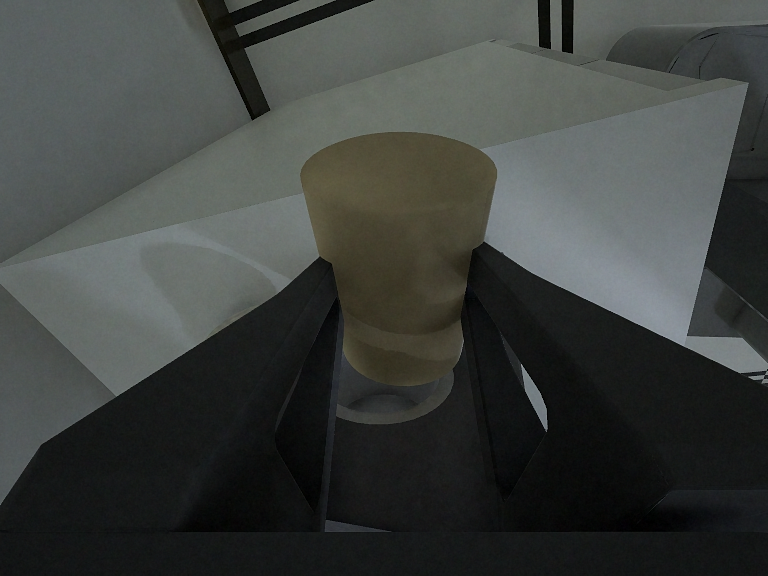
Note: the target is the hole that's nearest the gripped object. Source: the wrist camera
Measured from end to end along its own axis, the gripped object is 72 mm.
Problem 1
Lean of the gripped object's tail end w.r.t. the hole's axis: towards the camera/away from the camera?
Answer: towards
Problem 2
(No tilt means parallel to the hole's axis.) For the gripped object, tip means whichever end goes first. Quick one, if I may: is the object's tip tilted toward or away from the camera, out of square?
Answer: Away
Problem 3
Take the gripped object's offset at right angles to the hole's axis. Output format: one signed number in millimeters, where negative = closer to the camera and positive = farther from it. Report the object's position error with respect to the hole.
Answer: 3.7
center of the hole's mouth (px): x=378, y=372
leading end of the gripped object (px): x=401, y=344
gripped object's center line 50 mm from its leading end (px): x=400, y=239
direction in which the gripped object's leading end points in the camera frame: [0.04, 0.67, 0.75]
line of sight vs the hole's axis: 42.0 deg
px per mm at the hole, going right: 2.7
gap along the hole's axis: 9.9 mm
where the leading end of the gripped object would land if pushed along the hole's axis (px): x=402, y=363
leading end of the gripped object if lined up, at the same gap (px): x=377, y=353
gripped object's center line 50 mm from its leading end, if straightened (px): x=397, y=217
